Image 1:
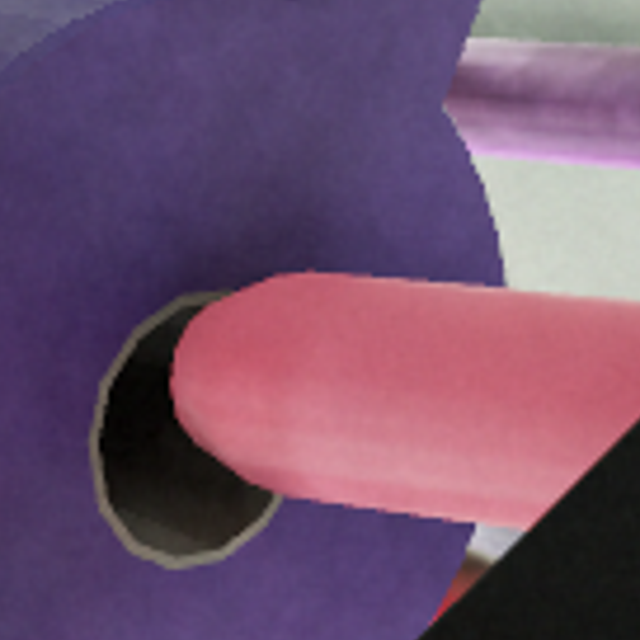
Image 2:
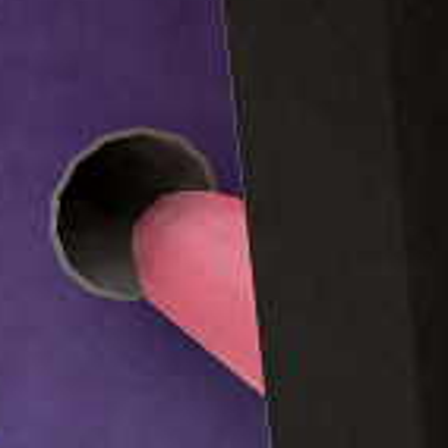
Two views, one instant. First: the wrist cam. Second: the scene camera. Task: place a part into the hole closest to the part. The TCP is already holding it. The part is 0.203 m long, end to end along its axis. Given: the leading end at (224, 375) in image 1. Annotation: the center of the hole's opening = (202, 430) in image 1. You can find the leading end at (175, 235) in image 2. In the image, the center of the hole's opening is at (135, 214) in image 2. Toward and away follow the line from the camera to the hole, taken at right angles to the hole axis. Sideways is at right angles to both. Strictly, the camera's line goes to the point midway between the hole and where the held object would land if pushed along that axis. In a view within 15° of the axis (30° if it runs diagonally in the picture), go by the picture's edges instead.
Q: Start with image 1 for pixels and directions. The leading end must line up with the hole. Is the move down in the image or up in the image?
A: Down

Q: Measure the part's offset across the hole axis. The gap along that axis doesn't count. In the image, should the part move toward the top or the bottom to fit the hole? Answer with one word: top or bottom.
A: bottom

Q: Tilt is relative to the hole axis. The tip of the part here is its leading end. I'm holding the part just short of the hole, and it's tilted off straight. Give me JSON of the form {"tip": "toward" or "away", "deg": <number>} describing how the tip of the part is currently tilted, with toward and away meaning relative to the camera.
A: {"tip": "toward", "deg": 3}

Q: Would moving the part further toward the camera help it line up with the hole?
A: No

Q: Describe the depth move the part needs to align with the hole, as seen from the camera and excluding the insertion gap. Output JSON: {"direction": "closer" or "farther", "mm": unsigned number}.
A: {"direction": "farther", "mm": 1.1}

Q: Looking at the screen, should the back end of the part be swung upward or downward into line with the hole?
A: downward

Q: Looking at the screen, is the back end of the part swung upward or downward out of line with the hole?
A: upward
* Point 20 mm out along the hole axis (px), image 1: (506, 540)
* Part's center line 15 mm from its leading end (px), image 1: (477, 408)
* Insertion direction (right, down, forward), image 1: [-0.64, -0.27, 0.72]
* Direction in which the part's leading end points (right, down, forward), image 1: [-0.71, -0.15, 0.68]
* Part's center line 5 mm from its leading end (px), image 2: (205, 260)
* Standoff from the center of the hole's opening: 1.4 mm
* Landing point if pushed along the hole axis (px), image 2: (168, 230)
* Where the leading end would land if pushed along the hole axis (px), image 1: (205, 368)
